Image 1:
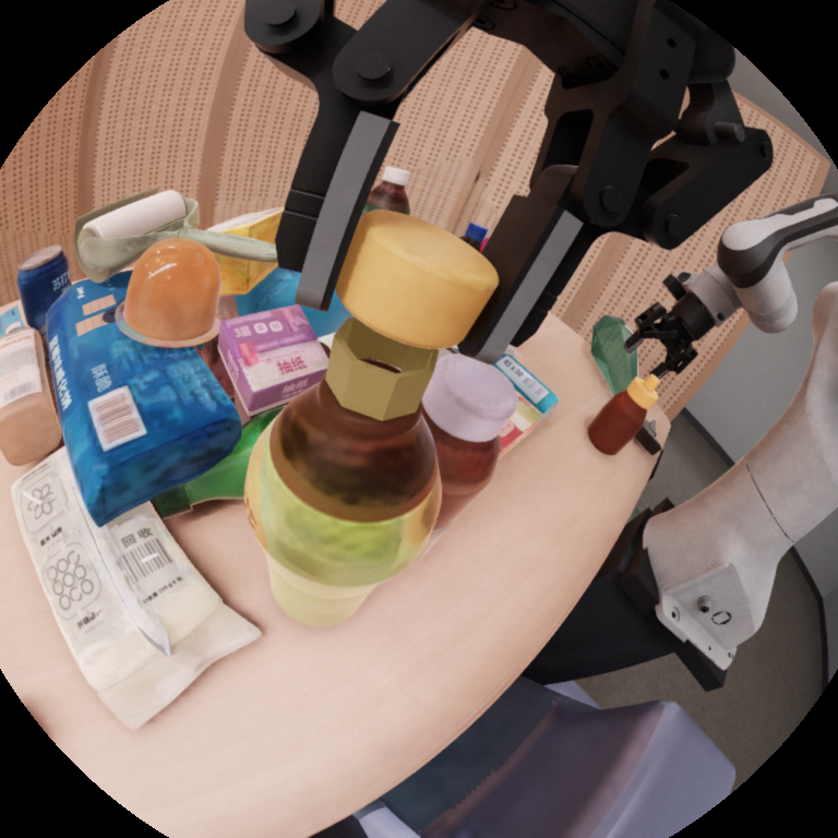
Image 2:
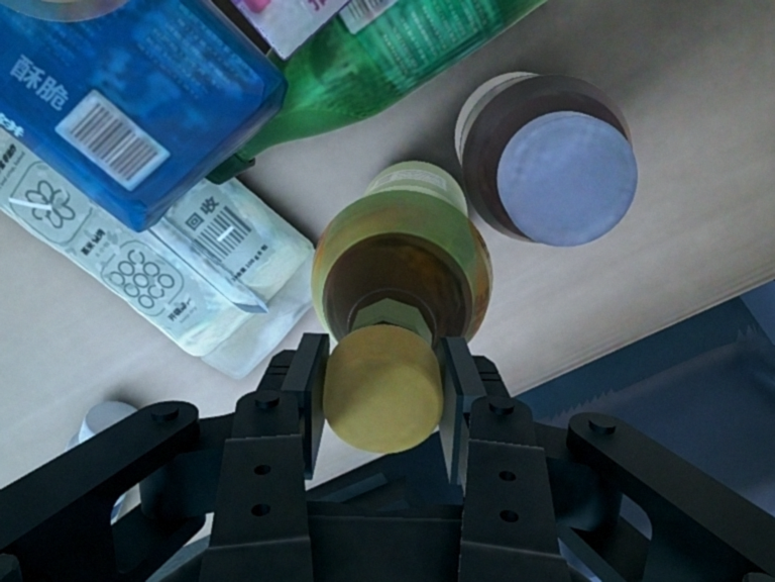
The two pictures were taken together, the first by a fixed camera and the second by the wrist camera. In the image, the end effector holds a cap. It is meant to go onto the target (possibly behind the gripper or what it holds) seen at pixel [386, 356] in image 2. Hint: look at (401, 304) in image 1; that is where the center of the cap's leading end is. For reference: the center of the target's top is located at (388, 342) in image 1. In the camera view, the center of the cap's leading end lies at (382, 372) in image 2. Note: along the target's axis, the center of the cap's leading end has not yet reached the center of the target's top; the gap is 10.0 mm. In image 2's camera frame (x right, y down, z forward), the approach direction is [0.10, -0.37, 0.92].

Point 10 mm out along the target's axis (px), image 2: (382, 373)
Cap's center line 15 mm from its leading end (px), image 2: (382, 405)
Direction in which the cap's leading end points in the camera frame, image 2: [-0.01, -0.43, 0.90]
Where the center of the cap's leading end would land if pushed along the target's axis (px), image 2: (386, 354)
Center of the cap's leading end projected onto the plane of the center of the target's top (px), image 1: (388, 341)
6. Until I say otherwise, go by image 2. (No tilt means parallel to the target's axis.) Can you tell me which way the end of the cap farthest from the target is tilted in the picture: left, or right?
Right
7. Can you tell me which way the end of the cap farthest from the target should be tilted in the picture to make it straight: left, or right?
Left
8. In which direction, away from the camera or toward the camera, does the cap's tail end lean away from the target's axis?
Away
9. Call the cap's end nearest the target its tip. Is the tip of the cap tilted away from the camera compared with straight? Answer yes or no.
no
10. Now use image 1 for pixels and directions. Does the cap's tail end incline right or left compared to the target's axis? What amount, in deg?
Right, 7°
